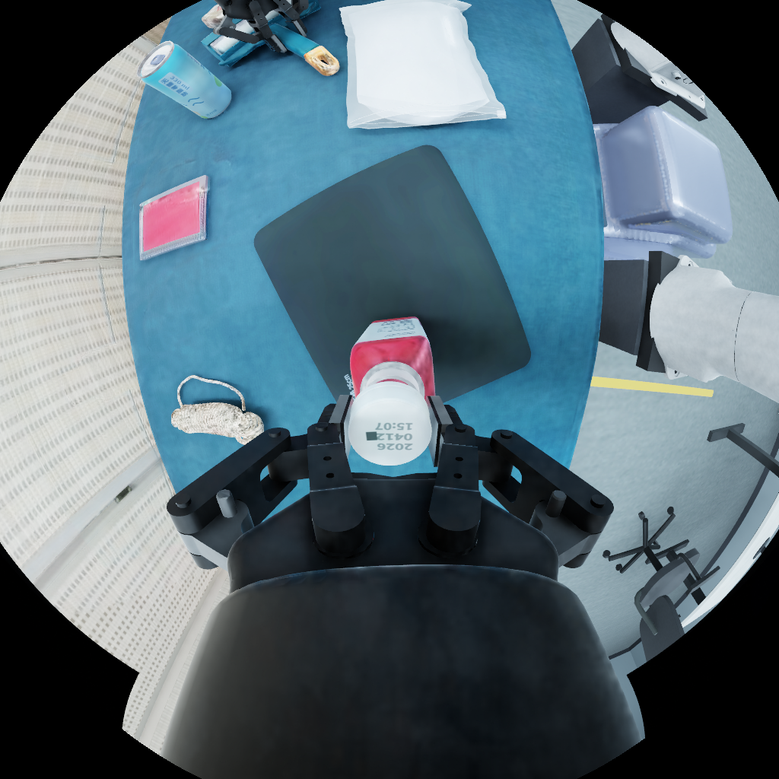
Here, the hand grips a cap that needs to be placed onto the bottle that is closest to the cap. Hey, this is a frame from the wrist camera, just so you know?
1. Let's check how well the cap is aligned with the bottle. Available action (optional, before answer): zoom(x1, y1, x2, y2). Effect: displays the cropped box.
zoom(330, 360, 450, 480)
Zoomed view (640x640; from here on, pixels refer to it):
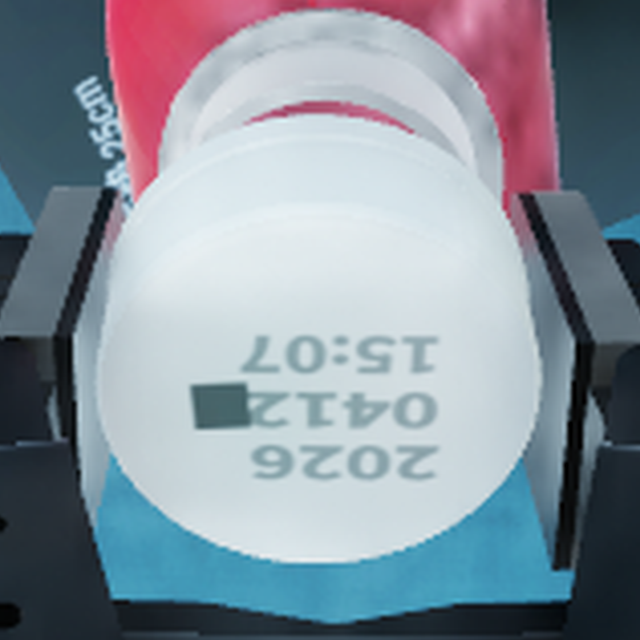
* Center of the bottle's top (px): (325,235)
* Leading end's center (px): (316,299)
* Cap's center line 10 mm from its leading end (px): (317,360)
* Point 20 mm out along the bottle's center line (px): (315,316)
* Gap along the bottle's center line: 0.0170 m
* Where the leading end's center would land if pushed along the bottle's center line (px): (324,231)
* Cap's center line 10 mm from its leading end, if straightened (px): (311,346)

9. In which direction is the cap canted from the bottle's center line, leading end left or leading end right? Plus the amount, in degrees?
4 degrees left

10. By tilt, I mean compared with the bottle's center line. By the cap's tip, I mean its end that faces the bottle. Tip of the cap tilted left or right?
Left

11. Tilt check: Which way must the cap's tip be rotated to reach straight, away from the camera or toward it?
The tip must be rotated 8° away from the camera.

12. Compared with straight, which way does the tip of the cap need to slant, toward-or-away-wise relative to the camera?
Away from the camera
